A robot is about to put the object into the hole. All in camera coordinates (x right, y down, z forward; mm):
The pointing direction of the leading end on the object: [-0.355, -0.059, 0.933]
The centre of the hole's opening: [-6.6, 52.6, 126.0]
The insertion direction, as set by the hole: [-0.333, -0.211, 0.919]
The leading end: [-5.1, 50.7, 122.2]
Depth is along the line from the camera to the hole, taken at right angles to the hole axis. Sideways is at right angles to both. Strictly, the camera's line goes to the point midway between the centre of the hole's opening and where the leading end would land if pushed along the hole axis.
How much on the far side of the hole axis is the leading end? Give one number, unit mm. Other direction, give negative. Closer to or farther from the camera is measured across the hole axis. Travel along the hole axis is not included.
-2.4
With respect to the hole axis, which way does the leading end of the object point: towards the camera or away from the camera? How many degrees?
7.6 deg away
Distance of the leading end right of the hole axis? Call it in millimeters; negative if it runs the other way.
1.3
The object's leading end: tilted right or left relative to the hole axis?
left
